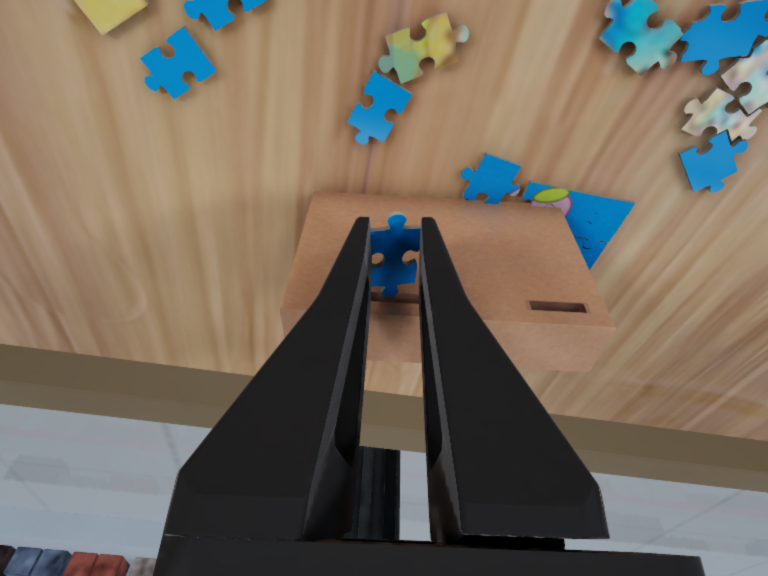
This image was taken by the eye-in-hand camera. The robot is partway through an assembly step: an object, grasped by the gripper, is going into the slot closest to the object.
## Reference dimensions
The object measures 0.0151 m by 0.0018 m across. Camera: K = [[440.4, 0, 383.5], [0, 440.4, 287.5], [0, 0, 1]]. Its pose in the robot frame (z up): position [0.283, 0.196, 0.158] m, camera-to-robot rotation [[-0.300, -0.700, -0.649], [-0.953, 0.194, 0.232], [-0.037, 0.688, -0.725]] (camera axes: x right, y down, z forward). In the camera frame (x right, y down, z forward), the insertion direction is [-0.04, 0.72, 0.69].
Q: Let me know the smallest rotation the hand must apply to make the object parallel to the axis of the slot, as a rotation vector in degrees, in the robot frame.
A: [-1, -2, 1]
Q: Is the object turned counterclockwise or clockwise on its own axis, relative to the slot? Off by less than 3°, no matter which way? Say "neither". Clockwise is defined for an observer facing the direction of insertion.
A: counterclockwise
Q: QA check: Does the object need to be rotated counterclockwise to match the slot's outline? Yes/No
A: No
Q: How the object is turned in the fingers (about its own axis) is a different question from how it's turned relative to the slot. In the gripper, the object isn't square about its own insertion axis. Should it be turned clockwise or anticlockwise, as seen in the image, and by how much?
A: clockwise, 14°
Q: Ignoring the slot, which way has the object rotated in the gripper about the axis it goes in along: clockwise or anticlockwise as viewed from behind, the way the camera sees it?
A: anticlockwise
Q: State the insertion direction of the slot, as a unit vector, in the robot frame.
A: [-0.94, 0.34, 0.00]
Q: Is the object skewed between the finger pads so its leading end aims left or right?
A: left
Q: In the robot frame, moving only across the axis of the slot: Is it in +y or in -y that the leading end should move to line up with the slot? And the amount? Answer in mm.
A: -y, 2.5 mm
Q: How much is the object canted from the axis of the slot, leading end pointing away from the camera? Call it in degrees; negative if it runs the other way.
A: -2
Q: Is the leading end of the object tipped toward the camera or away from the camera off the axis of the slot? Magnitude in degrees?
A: toward, 2°
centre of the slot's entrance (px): [397, 297]
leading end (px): [389, 295]
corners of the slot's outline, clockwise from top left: [370, 291], [424, 294], [425, 304], [369, 301]
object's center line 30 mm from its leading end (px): [397, 212]
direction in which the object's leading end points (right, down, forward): [-0.06, 0.74, 0.67]
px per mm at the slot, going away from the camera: 2.2
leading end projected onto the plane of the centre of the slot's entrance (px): [389, 297]
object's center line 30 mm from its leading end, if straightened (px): [394, 214]
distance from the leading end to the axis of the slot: 2.7 mm
